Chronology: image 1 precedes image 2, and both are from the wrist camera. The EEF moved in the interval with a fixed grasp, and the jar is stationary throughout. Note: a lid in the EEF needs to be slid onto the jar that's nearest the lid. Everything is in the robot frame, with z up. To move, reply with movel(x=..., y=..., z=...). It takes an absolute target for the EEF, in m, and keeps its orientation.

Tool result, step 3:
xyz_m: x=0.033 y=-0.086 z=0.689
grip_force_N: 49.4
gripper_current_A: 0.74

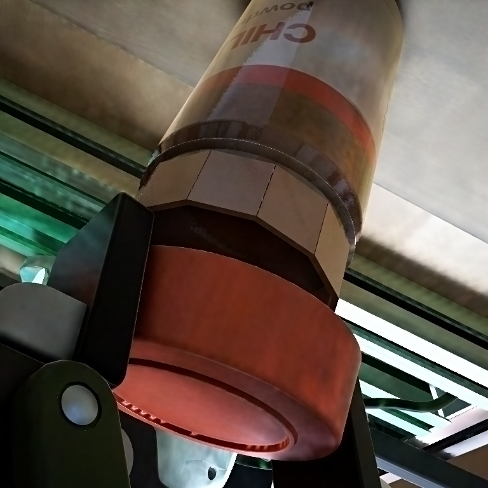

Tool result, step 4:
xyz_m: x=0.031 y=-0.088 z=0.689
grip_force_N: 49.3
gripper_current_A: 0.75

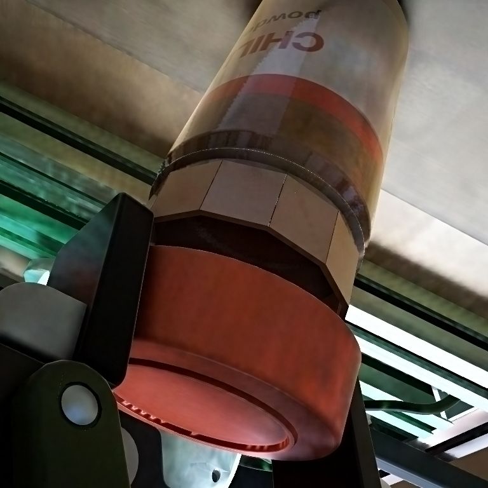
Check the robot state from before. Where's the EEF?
x=0.031 y=-0.088 z=0.689
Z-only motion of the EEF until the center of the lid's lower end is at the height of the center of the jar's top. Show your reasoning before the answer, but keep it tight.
Now at x=0.031 y=-0.088 z=0.689
Move by x=0.000 y=0.000 z=-0.008
x: 0.031 + 0.000 = 0.031
y: -0.088 + 0.000 = -0.088
z: 0.689 - 0.008 = 0.681
Answer: movel(x=0.031, y=-0.088, z=0.681)
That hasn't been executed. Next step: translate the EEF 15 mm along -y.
movel(x=0.031, y=-0.103, z=0.689)
